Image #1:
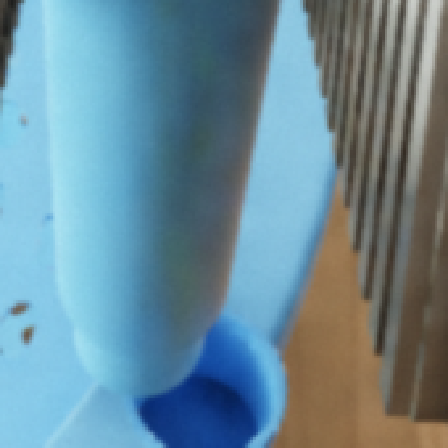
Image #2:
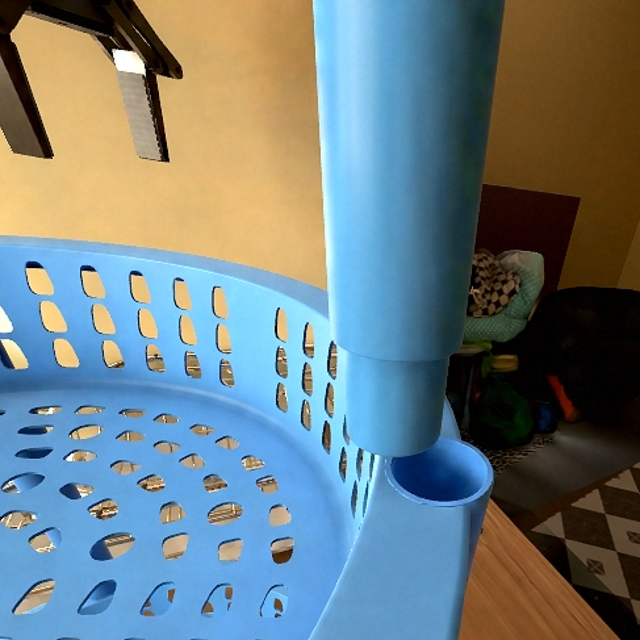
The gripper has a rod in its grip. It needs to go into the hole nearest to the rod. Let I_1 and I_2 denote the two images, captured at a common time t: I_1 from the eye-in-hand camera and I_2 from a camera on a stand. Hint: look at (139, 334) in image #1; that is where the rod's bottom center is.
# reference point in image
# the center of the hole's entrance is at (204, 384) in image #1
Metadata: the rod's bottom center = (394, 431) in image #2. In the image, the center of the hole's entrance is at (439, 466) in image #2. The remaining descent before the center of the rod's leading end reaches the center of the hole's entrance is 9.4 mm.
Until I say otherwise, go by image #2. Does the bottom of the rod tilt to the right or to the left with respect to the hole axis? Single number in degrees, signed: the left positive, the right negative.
-1

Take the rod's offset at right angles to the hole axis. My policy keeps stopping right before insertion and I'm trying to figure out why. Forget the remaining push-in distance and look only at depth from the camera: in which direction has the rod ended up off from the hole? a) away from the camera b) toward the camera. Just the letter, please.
b

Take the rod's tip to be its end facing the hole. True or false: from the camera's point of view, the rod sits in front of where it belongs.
True

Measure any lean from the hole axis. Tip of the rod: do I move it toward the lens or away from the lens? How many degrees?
Away from the lens, 3°

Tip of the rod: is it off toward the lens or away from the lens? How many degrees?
Toward the lens, 3°
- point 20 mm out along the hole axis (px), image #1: (212, 333)
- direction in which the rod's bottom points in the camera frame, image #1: [-0.03, 0.65, 0.76]
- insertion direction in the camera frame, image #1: [-0.01, 0.61, 0.79]
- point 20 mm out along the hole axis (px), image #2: (451, 381)
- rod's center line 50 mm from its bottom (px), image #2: (407, 90)
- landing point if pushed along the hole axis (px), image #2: (392, 469)
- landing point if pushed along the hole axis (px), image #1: (138, 358)

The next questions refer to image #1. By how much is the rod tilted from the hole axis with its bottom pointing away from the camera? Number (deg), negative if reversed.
-3

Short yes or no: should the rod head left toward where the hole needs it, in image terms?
No

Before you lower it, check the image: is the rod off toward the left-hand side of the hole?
Yes

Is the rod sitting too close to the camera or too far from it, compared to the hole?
Too far

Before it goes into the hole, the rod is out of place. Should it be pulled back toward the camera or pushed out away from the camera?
Pulled back
